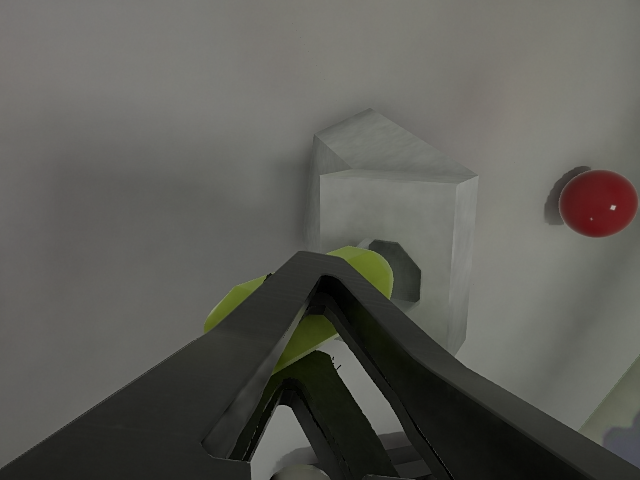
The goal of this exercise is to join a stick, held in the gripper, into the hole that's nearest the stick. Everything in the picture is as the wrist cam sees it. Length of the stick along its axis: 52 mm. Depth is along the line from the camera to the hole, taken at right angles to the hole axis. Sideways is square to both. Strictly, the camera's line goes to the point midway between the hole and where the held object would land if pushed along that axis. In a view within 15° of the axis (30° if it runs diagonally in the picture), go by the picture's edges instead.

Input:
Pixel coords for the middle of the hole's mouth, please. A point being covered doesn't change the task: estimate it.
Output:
(380, 280)

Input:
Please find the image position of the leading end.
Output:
(373, 274)

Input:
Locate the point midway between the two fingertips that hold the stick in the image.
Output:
(303, 309)

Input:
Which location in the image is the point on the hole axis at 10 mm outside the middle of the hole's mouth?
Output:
(364, 291)

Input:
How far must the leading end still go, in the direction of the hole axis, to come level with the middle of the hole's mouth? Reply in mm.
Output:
1.2 mm

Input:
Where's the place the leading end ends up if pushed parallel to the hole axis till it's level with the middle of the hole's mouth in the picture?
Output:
(375, 273)

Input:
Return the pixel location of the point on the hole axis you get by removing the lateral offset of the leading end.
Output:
(378, 281)

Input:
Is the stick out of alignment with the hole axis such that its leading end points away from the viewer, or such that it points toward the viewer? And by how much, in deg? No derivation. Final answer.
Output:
toward, 7.4 degrees

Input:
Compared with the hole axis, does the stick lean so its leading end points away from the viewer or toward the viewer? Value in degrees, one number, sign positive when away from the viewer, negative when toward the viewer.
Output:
-7.4

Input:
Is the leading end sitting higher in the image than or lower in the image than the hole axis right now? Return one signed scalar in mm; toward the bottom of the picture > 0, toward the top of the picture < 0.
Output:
-2.3

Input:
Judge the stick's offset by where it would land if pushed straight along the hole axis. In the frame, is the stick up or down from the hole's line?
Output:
It's up from the line in the frame.

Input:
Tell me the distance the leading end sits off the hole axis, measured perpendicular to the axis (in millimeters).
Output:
2.3 mm

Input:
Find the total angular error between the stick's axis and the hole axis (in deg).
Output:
9.1 degrees
